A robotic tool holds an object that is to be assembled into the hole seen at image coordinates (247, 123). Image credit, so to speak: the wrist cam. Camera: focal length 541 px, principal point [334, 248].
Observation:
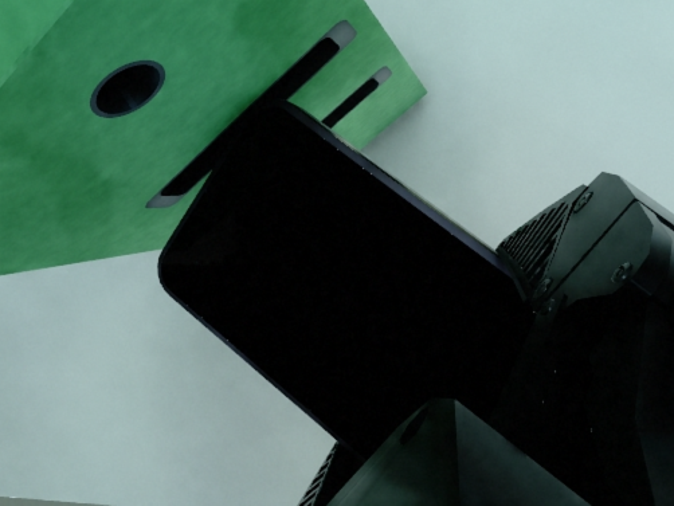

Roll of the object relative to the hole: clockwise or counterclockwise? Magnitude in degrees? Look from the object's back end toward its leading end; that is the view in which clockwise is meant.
1° clockwise
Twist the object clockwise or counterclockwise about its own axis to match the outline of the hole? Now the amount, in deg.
1° counterclockwise
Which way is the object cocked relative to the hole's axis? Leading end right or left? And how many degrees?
15° left
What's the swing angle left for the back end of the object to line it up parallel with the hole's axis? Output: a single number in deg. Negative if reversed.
+15
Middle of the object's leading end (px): [210, 184]
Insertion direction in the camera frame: [-0.59, -0.80, 0.10]
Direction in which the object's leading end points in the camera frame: [-0.77, -0.61, 0.17]
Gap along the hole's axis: 9.7 mm
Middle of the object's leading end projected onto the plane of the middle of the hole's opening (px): [194, 162]
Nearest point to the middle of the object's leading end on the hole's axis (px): [263, 145]
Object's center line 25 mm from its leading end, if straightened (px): [252, 242]
